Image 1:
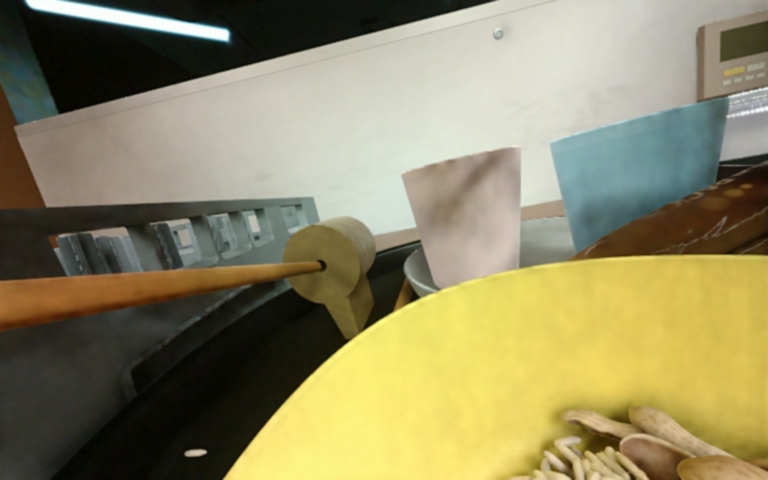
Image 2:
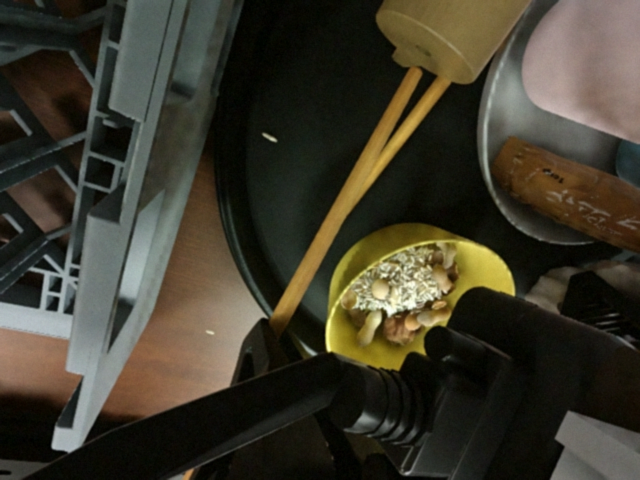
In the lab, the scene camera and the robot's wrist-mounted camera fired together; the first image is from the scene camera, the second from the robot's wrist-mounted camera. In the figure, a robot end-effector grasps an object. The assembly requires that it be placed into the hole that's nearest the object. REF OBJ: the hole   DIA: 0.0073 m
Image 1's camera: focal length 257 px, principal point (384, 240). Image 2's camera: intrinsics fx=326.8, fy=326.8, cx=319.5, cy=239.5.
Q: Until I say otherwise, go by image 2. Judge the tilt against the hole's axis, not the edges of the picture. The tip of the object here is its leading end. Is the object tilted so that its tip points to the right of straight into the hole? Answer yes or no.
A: no
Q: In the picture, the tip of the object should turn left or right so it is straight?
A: right
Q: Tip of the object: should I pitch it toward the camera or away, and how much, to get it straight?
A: Toward, 14°
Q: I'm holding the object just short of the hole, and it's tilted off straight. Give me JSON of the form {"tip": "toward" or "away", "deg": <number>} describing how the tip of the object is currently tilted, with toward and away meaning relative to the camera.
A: {"tip": "away", "deg": 14}
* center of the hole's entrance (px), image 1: (320, 265)
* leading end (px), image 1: (317, 266)
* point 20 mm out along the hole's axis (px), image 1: (303, 278)
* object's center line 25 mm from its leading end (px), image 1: (290, 270)
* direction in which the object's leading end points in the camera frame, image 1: [0.22, 0.04, 0.97]
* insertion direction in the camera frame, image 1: [0.16, -0.20, 0.97]
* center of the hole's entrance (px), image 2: (423, 50)
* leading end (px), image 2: (417, 69)
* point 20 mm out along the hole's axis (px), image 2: (393, 97)
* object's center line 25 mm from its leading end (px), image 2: (386, 125)
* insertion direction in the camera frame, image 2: [0.52, -0.78, -0.33]
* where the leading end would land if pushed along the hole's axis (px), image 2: (427, 52)
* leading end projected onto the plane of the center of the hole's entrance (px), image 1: (322, 263)
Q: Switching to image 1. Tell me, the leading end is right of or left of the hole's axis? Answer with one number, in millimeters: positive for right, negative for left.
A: 1
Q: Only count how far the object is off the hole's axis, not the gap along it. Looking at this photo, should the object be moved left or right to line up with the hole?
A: It should be moved left.
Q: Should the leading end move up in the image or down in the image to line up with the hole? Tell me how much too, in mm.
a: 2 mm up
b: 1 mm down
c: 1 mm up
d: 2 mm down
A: d
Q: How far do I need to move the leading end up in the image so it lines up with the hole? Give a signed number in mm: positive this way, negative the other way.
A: -2
